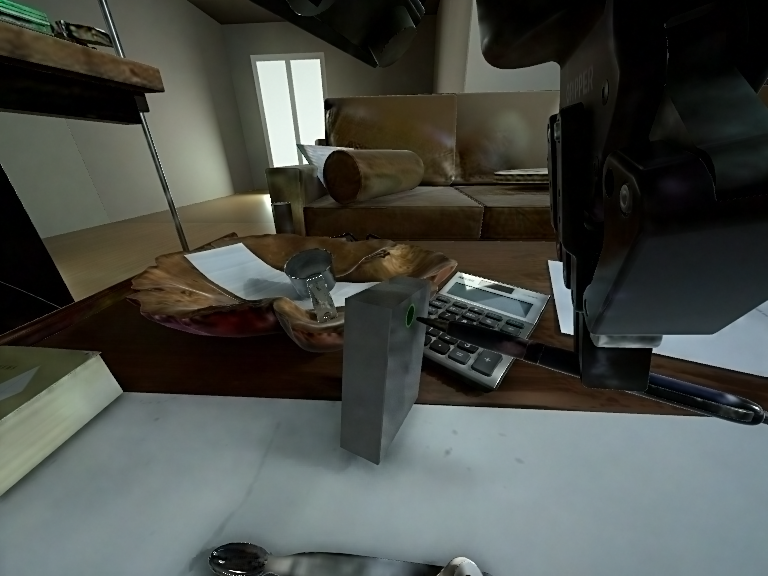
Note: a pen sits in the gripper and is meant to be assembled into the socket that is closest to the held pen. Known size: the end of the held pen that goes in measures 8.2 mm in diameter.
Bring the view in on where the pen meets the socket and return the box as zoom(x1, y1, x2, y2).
zoom(370, 270, 470, 370)
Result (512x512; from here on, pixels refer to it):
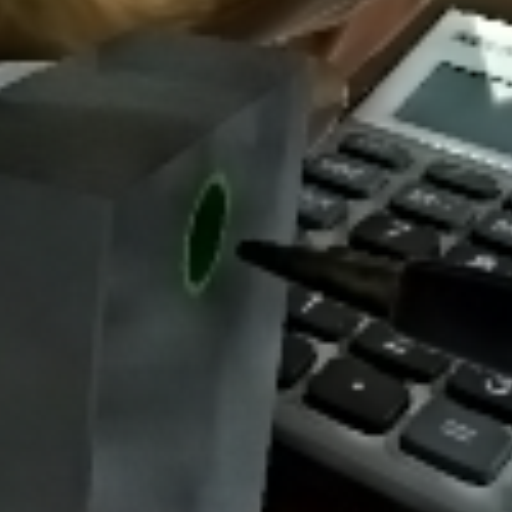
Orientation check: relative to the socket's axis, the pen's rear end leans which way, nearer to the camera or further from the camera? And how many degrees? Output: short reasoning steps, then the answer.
If it were straight, the pen would be seen about 74° from end-on
It's seen about 81° from end-on
Its rear end leans 81 - 74 = 7° further from the camera, so its leading end points nearer to the camera
Final answer: Further, 7°
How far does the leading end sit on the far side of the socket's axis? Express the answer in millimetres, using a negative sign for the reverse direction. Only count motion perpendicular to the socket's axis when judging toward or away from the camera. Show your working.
Leading end at (237, 247), socket at (206, 233)
Gap along the axis ≈ 2.1 mm
Pushed straight in, it lands at (218, 243)
Its miss has a component of 13.5 px further from the camera
Scale that way ≈ 2.82 px/mm
Offset = 13.5 / 2.82 = 4.8 mm
Final answer: 4.8
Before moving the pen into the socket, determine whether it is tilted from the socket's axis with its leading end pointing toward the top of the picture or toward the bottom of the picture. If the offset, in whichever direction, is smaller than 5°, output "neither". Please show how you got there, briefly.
Leading end at (237, 247)
20 mm back along its center line: (431, 303)
If it were straight, that would be at (432, 293)
The difference has a component of 10.8 px toward the bottom of the picture
At about 10.24 px/mm, that's 10.8 / 10.24 = 1.1 mm
Its rear end leans asin(1.1 / 20) = 3° that way, so its leading end points toward the top of the picture
Final answer: neither
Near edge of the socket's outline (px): (191, 229)
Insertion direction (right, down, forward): [-0.90, -0.18, 0.40]
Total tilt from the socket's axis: 7°
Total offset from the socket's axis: 4.9 mm
